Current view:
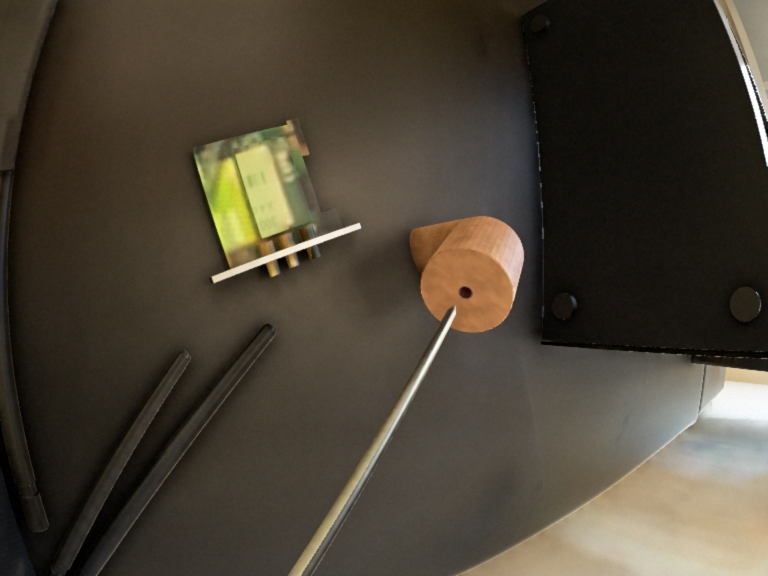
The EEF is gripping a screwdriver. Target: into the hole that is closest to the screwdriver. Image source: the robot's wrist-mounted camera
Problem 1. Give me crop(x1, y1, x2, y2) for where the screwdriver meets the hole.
crop(400, 250, 500, 350)
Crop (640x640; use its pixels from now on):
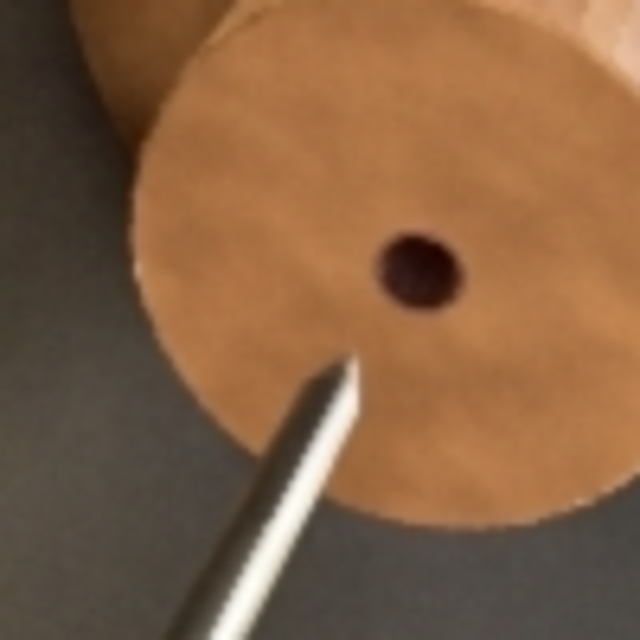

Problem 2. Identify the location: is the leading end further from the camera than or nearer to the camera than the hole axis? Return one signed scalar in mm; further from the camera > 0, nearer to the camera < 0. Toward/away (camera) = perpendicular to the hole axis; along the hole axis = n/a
1

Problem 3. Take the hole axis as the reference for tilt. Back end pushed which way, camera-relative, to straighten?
Away from the camera.

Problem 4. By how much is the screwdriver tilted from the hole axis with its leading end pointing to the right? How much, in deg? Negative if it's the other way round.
0

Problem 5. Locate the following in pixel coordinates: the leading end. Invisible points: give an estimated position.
[348, 360]

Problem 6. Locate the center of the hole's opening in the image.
[419, 273]

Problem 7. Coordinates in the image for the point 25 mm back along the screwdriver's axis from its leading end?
[247, 554]

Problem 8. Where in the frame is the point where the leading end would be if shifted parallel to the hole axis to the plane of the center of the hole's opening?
[396, 268]
